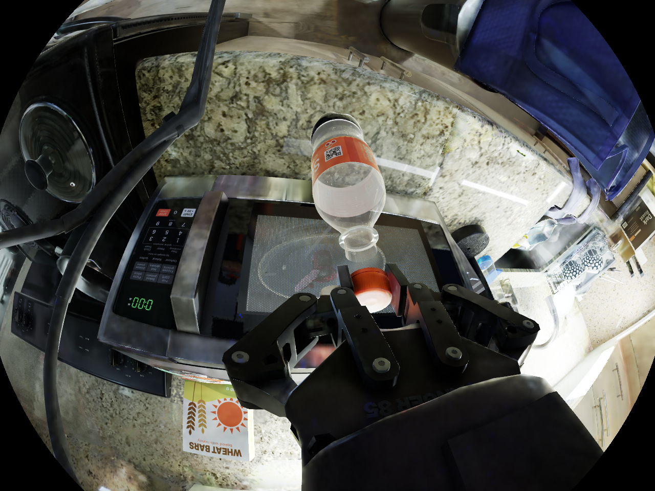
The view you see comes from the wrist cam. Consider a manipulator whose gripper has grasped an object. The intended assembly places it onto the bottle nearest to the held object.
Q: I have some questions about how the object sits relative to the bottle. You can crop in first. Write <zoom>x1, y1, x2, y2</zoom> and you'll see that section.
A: <zoom>270, 170, 440, 340</zoom>
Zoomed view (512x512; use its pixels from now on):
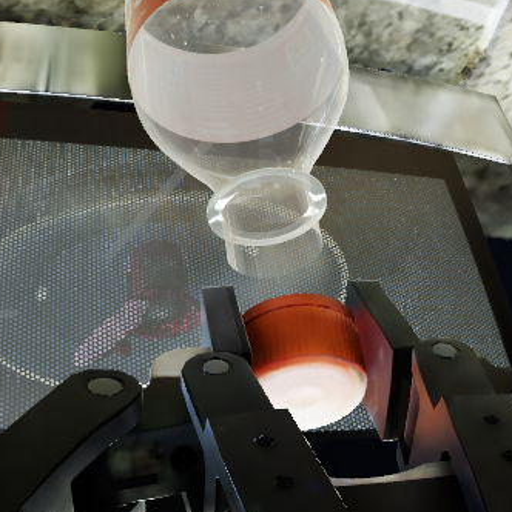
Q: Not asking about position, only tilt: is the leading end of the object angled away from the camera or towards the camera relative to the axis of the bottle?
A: away
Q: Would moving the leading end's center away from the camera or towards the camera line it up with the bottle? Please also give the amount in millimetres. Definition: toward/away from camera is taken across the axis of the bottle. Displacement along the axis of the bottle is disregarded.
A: 9.3 mm away
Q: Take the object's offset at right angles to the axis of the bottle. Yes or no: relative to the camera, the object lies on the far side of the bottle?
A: No
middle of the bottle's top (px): [267, 212]
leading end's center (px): [293, 337]
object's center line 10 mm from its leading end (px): [298, 372]
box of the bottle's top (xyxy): [206, 172, 326, 247]
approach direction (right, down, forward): [-0.08, -0.80, 0.60]
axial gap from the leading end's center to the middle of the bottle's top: 43.1 mm
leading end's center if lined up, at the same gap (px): [294, 354]
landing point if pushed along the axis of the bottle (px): [265, 190]
